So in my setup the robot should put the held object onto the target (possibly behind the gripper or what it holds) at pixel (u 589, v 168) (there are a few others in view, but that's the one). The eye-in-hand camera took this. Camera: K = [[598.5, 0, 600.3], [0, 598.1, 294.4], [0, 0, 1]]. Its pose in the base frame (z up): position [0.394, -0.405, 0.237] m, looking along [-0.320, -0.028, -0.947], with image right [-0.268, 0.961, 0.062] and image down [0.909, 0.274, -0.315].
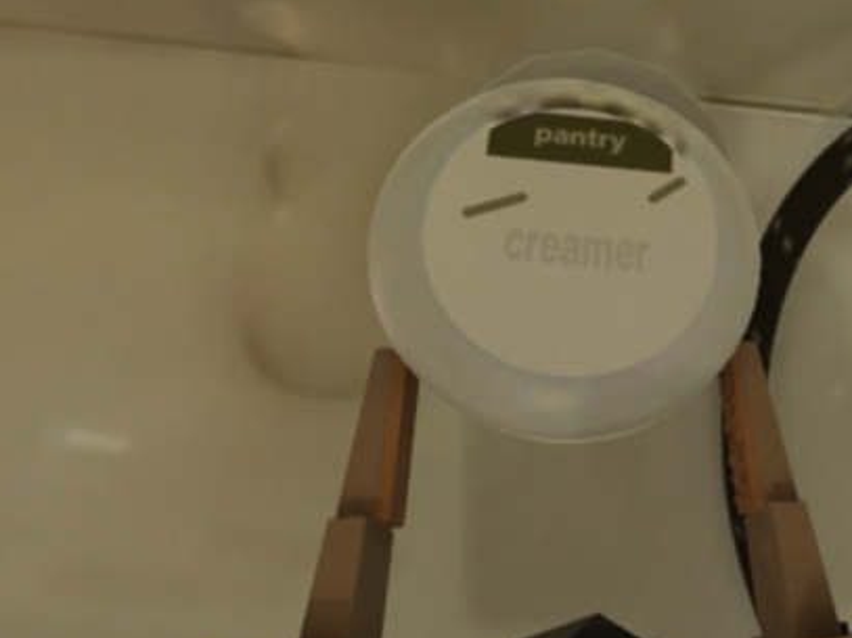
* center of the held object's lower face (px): (570, 262)
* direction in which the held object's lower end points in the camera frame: [-0.06, 0.30, 0.95]
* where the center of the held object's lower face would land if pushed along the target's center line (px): (569, 271)

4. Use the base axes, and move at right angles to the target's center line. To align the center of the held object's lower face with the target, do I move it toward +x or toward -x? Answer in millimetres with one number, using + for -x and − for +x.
31.0

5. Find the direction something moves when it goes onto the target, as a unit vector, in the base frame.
[0.00, 0.00, -1.00]

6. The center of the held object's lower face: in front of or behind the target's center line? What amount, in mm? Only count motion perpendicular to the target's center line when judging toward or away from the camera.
in front, 31.0 mm

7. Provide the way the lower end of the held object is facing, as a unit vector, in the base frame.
[-0.01, 0.00, -1.00]

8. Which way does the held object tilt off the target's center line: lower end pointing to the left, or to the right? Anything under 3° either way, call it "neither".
neither
